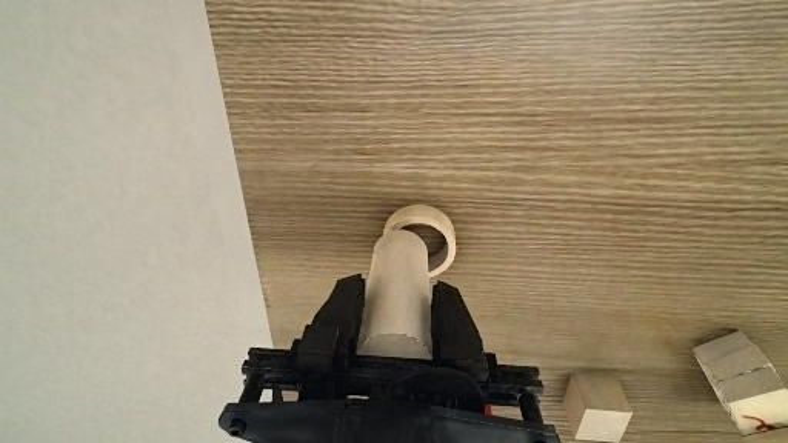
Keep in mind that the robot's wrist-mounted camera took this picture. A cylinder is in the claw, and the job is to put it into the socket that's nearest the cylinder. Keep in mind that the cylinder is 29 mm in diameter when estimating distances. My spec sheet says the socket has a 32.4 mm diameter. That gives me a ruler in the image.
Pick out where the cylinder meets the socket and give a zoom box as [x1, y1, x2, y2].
[230, 163, 510, 443]
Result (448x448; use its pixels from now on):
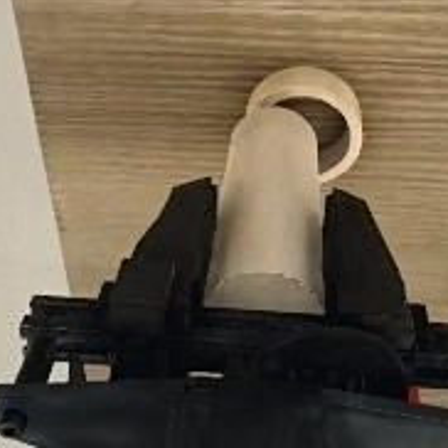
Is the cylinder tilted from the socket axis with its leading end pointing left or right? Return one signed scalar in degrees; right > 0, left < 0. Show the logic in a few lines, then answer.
Leading end at [273, 145]
50 mm back along its center line: [268, 227]
If it were straight, that would be at [265, 245]
The difference has a component of 2.6 px right
At about 3.61 px/mm, that's 2.6 / 3.61 = 0.7 mm
Its back end leans asin(0.7 / 50) = 1° that way, so its leading end points left
Answer: -1
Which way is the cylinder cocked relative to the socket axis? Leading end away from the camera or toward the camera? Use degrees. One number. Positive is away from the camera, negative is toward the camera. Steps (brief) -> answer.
If it were straight, the cylinder would be seen about 34° from end-on
It's seen about 27° from end-on
Its back end leans 34 - 27 = 7° toward the camera, so its leading end points away from the camera
Answer: +7
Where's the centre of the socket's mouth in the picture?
[302, 138]
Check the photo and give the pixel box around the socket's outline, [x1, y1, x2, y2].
[255, 97, 350, 177]
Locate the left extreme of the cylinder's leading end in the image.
[230, 143]
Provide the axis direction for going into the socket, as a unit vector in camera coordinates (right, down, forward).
[0.06, -0.50, 0.87]
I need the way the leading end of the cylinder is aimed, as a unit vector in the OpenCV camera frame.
[0.04, -0.38, 0.92]
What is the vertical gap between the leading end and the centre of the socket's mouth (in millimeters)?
5.4 mm
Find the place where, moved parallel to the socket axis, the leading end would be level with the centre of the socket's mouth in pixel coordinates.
[274, 137]
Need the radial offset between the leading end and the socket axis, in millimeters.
9.7 mm
